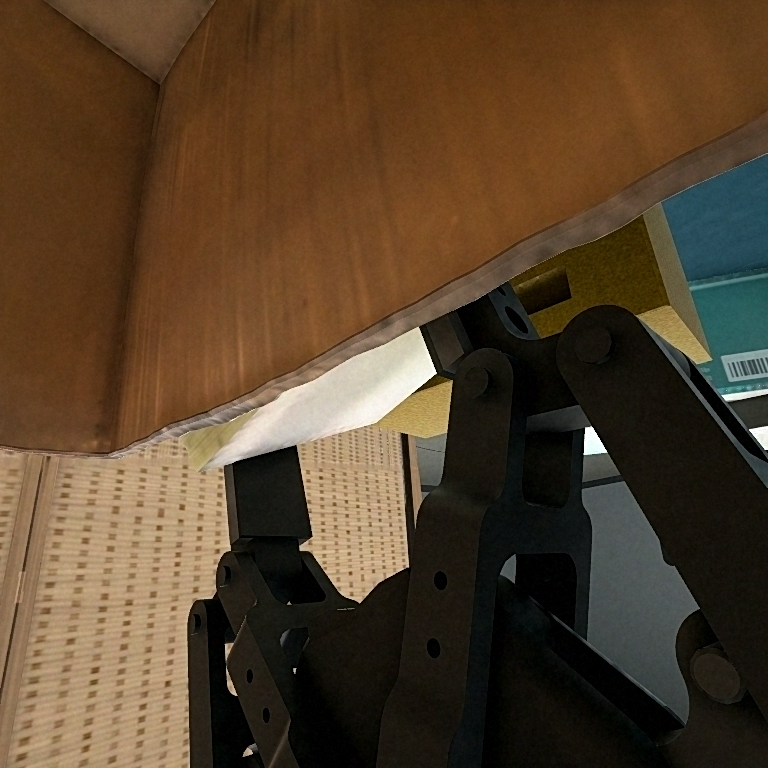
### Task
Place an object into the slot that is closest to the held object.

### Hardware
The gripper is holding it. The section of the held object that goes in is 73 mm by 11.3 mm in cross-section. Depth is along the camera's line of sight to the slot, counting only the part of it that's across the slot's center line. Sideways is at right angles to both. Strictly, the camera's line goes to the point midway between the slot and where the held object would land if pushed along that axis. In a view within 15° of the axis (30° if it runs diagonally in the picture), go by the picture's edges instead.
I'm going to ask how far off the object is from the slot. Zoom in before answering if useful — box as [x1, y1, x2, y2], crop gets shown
[240, 110, 690, 560]
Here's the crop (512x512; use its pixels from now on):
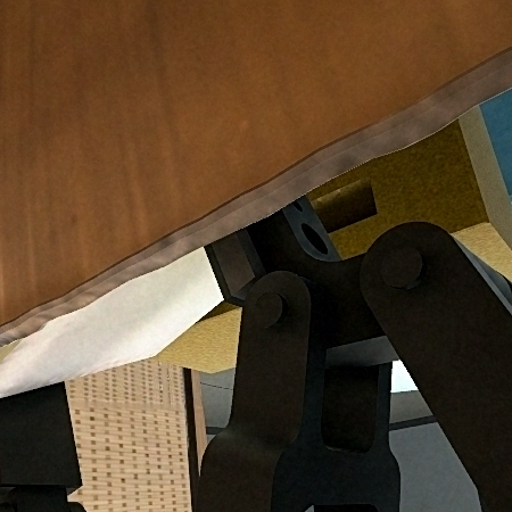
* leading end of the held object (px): (218, 281)
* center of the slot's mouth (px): (259, 243)
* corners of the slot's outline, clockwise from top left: (170, 264), (369, 175), (377, 213), (172, 296)
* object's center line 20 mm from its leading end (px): (182, 285)
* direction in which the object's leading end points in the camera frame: [0.59, -0.09, 0.80]
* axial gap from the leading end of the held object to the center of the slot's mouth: 7 mm
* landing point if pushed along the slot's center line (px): (232, 287)

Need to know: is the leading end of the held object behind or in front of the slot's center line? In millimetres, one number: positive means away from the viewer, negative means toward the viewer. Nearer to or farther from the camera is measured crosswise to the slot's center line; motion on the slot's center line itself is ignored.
1

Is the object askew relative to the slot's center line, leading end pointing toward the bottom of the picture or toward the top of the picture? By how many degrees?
13° up

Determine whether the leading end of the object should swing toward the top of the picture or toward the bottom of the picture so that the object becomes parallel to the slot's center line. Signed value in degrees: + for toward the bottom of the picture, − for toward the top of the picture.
13

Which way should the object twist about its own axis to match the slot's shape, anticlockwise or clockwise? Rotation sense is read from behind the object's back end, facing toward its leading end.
clockwise

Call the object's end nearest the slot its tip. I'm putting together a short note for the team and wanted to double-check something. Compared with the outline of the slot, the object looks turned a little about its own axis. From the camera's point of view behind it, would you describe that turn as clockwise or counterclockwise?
Counterclockwise

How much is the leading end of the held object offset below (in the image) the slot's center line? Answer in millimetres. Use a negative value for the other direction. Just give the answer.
16

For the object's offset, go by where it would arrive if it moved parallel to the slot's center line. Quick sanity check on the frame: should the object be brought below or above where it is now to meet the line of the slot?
Above

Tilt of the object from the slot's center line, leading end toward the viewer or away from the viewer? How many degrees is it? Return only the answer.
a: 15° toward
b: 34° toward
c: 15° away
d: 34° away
c
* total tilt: 20°
